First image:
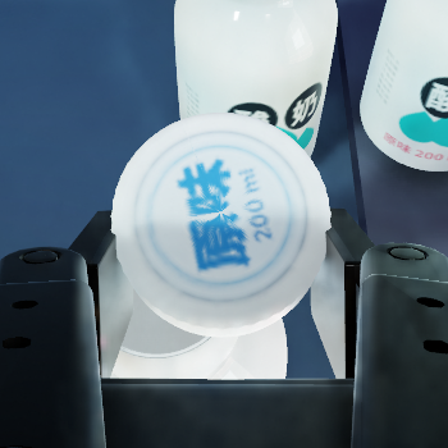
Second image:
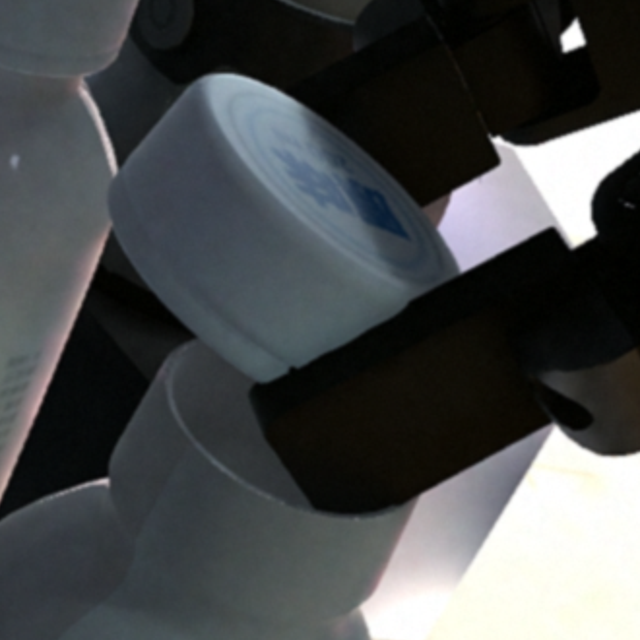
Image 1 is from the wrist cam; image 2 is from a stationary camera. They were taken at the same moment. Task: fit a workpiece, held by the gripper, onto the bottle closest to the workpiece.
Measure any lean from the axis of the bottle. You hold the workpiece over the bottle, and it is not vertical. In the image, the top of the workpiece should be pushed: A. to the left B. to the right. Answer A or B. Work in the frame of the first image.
B
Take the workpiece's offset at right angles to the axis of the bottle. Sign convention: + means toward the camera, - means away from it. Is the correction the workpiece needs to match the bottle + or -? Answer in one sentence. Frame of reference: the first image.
The correction is +.
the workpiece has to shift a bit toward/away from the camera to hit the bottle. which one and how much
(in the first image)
toward, 5 mm
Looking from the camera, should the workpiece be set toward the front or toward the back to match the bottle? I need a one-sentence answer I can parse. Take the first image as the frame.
It should be set toward the front.
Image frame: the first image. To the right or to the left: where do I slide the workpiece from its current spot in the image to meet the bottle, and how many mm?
To the left, 13 mm
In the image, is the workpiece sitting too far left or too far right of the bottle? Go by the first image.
Right
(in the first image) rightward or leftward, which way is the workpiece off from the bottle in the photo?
rightward
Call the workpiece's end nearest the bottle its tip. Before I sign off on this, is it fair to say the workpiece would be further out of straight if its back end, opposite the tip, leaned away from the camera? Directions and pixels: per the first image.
No
